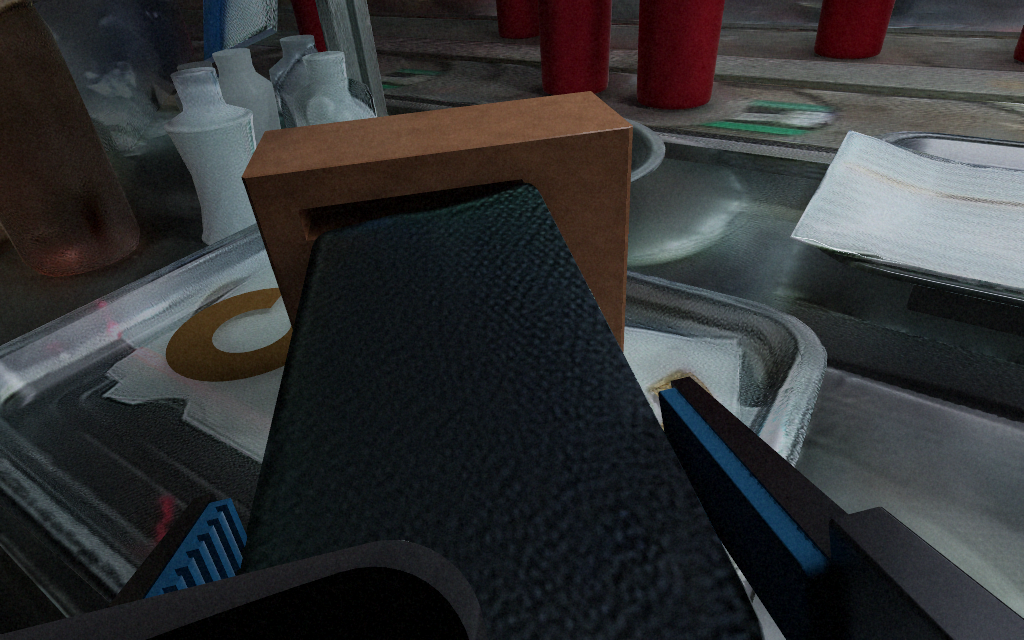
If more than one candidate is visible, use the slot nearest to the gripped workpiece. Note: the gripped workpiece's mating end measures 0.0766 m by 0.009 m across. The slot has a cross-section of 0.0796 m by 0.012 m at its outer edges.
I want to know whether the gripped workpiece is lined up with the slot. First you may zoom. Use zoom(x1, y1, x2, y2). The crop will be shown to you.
zoom(90, 50, 680, 640)
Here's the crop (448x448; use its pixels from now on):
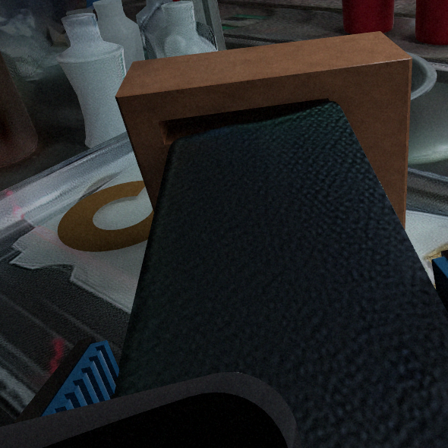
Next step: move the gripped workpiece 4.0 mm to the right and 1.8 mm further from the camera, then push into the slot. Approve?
No. That move goes the wrong way. Tilt the gripped workpiece's tail end 2° nearer to the camera, pivoting on its leading end. Turn it 7° clockwise, as seen from its tail end. Move the gripped workpiece 4.0 mm to the left and 1.8 mm further from the camera. Then guide it straight in.
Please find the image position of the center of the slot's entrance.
(247, 121)
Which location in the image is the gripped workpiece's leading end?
(256, 126)
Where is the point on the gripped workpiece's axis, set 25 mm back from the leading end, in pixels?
(259, 153)
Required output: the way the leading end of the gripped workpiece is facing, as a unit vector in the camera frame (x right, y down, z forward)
[-0.16, -0.58, 0.80]
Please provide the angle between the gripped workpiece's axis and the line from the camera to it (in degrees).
26
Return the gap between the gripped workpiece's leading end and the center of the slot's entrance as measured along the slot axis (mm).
11.6
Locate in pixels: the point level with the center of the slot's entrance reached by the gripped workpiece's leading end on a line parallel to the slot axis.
(255, 116)
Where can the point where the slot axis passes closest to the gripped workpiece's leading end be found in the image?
(248, 131)
